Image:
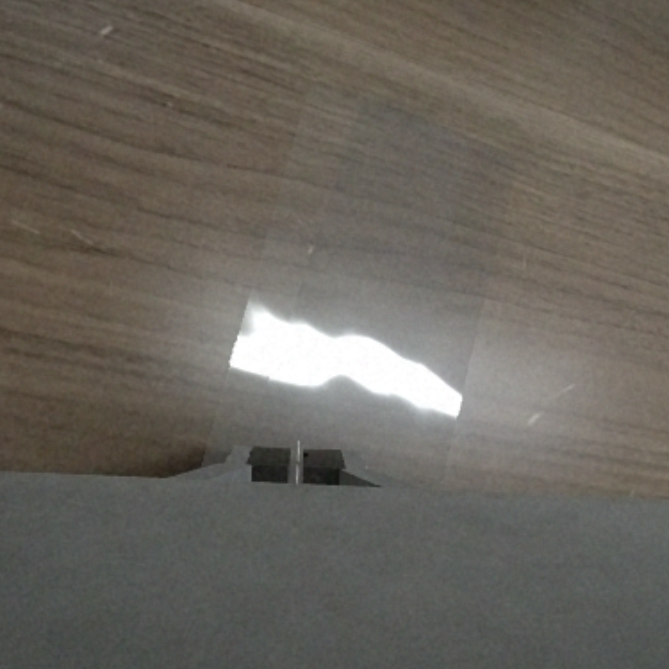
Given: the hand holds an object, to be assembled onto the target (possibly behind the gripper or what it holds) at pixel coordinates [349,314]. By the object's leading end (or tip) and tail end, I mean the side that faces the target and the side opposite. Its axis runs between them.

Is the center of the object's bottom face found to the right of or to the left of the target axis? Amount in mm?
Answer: right, 11.9 mm

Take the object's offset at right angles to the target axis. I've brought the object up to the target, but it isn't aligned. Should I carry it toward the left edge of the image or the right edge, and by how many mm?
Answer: The left edge, 11.9 mm

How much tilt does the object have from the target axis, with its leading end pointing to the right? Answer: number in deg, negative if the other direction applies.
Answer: -0.7

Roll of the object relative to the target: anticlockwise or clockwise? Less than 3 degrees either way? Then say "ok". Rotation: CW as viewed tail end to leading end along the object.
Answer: clockwise

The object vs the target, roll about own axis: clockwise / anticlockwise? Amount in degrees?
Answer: clockwise, 3.9 degrees

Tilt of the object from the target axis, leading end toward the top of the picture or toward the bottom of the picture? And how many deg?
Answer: down, 0.9 degrees

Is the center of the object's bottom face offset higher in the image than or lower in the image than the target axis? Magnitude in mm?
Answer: lower, 2.4 mm

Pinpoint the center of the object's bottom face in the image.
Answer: (388, 321)

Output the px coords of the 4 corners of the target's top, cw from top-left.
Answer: (310, 74), (478, 140), (393, 585), (178, 542)

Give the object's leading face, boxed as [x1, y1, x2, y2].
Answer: [214, 88, 516, 596]

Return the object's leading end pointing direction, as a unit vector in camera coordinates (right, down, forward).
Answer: [-0.21, 0.15, 0.96]

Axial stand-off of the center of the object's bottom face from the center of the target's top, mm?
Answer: 2.6 mm

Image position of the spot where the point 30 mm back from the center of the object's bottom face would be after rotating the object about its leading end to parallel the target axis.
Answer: (433, 295)

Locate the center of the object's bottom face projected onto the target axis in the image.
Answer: (351, 312)

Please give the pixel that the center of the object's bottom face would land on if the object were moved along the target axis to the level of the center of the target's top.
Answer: (385, 323)
